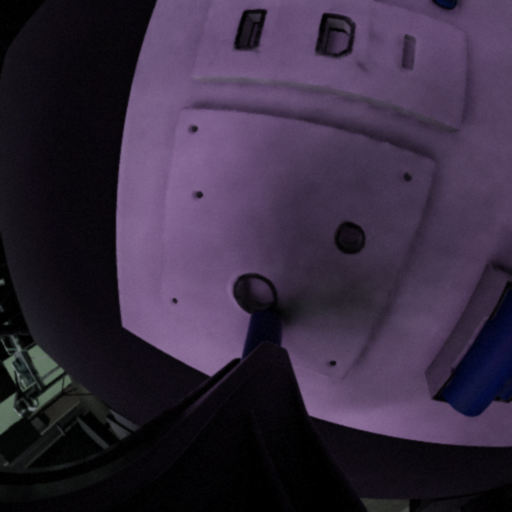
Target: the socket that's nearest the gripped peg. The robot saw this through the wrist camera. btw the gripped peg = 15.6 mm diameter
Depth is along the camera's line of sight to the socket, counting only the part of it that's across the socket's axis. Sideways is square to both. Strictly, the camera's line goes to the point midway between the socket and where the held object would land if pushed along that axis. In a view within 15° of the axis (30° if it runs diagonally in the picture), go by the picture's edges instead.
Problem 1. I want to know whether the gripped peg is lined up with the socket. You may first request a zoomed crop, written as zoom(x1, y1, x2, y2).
zoom(180, 250, 320, 390)
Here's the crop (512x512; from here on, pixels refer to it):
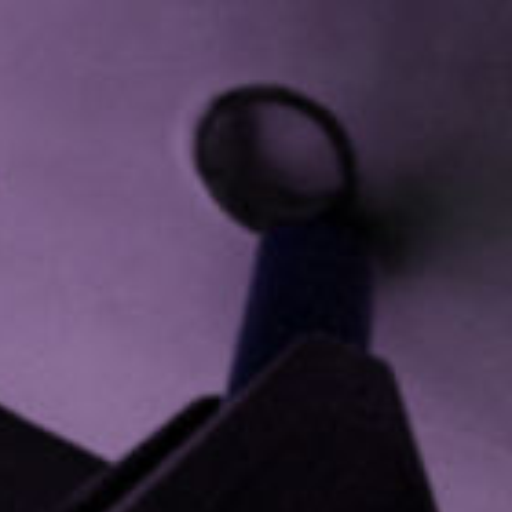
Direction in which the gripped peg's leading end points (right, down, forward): [0.13, -0.50, 0.86]
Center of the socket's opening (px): [275, 164]

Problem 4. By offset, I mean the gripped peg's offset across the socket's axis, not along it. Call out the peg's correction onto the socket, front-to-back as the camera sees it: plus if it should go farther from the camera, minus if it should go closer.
-6.7 mm
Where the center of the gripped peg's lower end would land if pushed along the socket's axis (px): [323, 249]

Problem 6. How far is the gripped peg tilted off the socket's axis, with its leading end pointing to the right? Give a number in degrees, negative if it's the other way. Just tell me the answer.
-16

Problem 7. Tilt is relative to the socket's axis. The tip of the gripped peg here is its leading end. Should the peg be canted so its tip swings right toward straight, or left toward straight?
Right
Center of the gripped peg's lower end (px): [316, 260]
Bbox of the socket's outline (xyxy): [214, 102, 338, 223]
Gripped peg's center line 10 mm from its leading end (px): [308, 318]
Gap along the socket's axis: 2.7 mm
